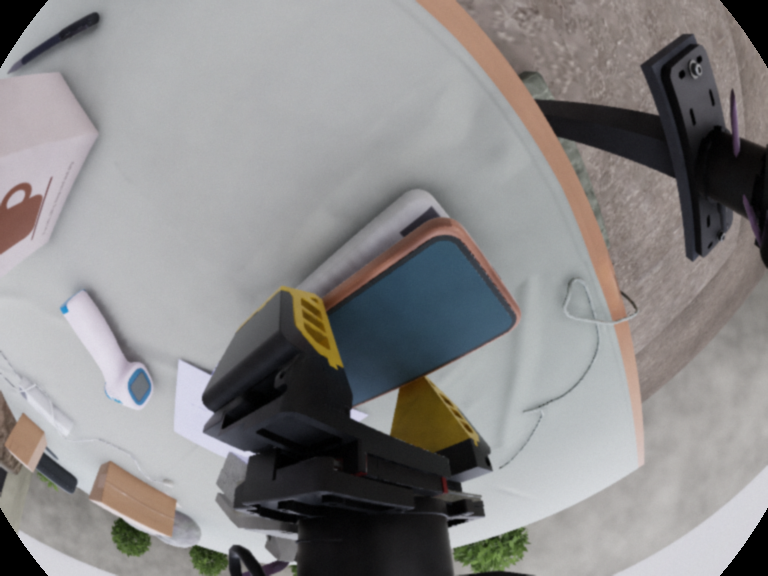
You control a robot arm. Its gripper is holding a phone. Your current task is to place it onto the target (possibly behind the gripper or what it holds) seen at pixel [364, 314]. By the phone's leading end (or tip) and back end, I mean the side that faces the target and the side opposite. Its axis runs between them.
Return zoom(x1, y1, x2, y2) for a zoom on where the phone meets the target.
zoom(190, 170, 580, 560)
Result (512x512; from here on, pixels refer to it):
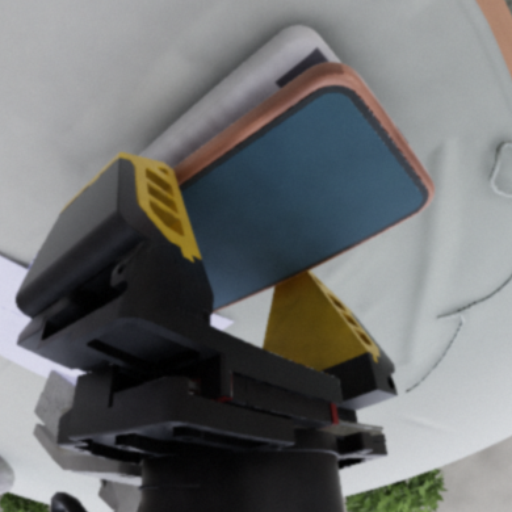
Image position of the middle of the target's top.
(229, 189)
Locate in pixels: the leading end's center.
(231, 225)
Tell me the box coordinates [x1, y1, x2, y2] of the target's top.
[87, 36, 394, 286]
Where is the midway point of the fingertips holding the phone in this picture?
(231, 228)
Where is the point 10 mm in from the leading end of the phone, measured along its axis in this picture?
(230, 243)
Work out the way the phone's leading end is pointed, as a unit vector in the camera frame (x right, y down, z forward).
[-0.02, -0.63, 0.77]
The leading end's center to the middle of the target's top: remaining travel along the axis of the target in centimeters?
1.5 cm
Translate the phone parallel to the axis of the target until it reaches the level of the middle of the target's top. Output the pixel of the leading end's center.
(230, 203)
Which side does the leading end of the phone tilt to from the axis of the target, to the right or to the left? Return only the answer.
Right
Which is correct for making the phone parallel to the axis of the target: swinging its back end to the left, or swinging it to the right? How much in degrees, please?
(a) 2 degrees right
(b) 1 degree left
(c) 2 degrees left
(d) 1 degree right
a
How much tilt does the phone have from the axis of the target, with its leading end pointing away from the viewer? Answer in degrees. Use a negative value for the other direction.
-6
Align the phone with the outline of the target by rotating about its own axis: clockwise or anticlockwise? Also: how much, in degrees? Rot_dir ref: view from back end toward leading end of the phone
0 degrees
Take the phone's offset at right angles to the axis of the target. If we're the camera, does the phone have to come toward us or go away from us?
toward us
